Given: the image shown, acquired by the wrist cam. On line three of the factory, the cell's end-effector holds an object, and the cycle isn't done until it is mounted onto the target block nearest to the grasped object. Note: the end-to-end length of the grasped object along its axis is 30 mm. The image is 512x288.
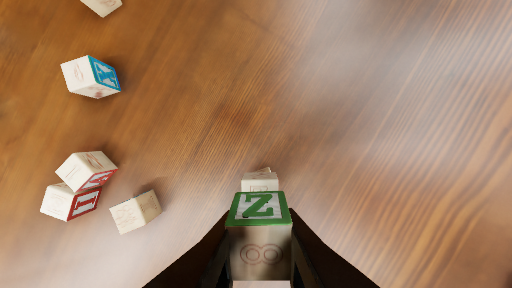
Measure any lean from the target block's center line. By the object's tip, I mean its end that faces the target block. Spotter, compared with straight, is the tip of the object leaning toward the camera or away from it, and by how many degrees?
Toward the camera, 10°
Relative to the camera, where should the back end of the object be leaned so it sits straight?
Toward the camera
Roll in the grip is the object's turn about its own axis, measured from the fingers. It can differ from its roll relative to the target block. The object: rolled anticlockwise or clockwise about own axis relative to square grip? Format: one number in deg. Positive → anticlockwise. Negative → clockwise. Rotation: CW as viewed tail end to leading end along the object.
2
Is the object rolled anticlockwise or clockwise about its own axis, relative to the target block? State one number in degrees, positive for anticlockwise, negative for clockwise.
2
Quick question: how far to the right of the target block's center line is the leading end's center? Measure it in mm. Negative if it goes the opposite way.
0
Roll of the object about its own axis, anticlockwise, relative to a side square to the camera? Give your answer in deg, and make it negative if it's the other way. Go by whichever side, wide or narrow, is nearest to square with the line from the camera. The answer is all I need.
4
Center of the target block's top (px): (260, 197)
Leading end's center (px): (260, 212)
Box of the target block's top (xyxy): [240, 179, 279, 216]
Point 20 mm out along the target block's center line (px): (260, 208)
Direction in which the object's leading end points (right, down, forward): [0.04, -0.19, 0.98]
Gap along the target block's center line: 26 mm
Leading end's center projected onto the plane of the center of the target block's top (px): (260, 197)
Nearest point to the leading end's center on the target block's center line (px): (260, 212)
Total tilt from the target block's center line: 10 degrees
